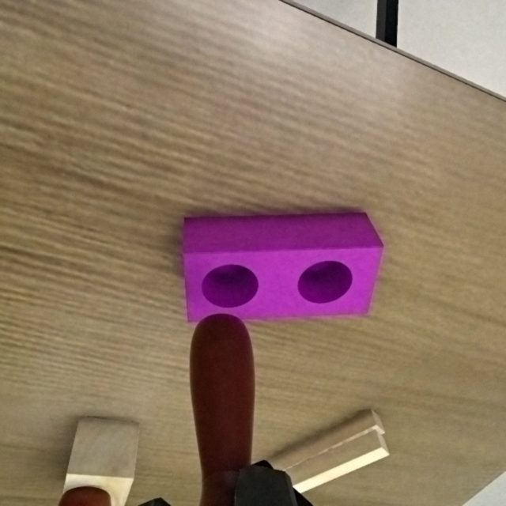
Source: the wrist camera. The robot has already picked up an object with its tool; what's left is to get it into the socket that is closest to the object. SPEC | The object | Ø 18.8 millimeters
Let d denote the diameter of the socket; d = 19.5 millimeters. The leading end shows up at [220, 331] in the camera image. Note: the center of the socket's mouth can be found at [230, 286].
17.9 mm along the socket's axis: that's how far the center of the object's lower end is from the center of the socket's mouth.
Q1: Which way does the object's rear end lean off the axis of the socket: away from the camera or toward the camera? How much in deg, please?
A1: Toward, 1 degree

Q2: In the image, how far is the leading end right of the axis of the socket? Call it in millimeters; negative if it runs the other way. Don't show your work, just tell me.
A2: -4

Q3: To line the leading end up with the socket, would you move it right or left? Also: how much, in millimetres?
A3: Right, 4 mm

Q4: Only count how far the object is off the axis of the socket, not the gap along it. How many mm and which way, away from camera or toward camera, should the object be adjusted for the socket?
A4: 3 mm toward the camera.

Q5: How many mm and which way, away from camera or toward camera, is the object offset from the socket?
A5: 3 mm away from the camera.

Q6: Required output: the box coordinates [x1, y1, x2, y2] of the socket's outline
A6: [201, 264, 258, 307]

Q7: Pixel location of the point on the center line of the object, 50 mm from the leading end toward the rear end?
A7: [227, 488]

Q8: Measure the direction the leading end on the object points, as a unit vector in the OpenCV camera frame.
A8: [-0.09, -0.58, 0.81]

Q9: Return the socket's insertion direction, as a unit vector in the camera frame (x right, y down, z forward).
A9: [-0.10, -0.59, 0.80]

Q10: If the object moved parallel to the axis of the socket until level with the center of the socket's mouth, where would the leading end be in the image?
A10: [218, 293]

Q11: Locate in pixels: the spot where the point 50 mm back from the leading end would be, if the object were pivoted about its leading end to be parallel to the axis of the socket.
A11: [229, 490]

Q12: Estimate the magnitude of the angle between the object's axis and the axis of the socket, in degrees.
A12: 1 degree
